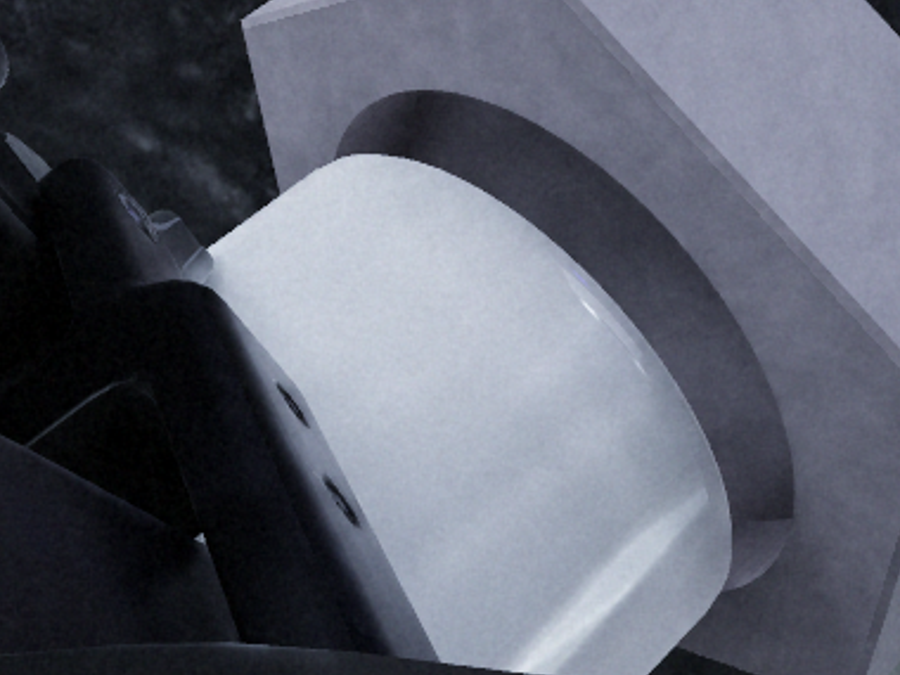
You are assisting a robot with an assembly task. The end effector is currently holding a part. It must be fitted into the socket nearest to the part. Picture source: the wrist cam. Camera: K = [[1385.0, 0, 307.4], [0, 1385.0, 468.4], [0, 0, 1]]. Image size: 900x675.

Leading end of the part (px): (507, 389)
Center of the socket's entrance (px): (536, 359)
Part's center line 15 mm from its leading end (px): (415, 470)
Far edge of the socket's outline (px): (444, 438)
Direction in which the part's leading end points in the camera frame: [0.73, -0.62, 0.28]
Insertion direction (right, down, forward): [0.73, -0.60, 0.32]
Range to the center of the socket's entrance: 16.3 cm
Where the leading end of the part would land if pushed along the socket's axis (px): (533, 366)
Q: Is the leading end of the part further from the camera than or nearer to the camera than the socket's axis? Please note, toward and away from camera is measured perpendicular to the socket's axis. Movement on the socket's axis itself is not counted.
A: Further
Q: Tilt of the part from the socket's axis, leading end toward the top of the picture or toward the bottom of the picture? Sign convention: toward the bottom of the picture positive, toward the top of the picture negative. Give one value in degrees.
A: -1
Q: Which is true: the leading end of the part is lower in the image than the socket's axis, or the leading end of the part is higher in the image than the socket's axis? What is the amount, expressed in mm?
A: 0 mm
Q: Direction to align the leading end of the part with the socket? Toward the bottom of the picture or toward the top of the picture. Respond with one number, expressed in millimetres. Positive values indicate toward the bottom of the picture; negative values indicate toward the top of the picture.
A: 0
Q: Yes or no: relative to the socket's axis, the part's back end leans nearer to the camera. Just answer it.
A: No
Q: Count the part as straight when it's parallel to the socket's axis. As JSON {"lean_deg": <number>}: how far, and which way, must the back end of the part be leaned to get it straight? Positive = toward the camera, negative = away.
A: {"lean_deg": 3}
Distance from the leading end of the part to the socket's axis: 2 mm
